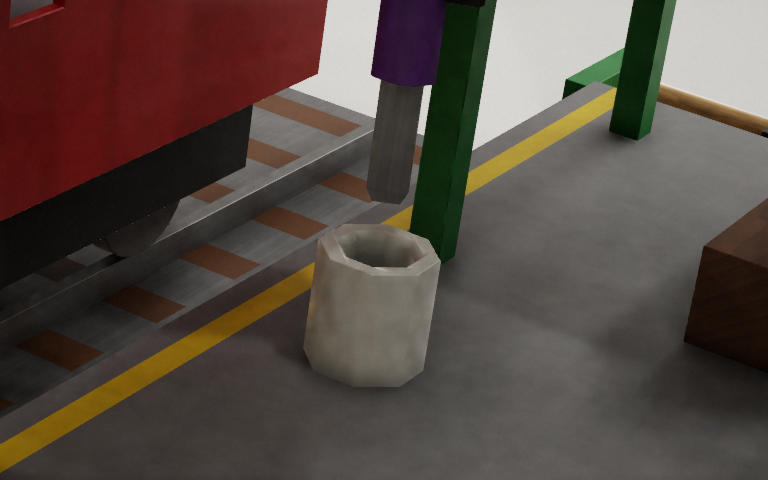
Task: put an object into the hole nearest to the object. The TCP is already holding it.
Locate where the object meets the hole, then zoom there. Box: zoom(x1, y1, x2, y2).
zoom(230, 0, 530, 300)
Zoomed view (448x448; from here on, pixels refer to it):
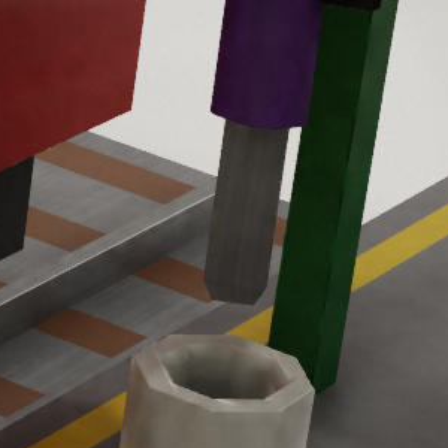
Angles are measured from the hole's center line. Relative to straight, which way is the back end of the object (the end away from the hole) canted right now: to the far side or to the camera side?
Far side
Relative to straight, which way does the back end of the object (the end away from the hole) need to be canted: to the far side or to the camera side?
Camera side
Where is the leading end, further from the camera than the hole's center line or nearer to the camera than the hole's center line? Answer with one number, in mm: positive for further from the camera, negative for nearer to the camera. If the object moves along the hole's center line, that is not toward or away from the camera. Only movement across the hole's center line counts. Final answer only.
-0.7
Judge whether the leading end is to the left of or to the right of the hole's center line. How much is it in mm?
left, 0.2 mm
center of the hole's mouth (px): [223, 371]
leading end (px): [233, 297]
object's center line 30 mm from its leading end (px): [265, 68]
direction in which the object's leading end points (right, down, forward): [-0.13, 0.93, 0.33]
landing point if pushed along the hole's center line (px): [221, 373]
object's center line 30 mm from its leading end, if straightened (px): [266, 75]
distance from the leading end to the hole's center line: 0.7 mm
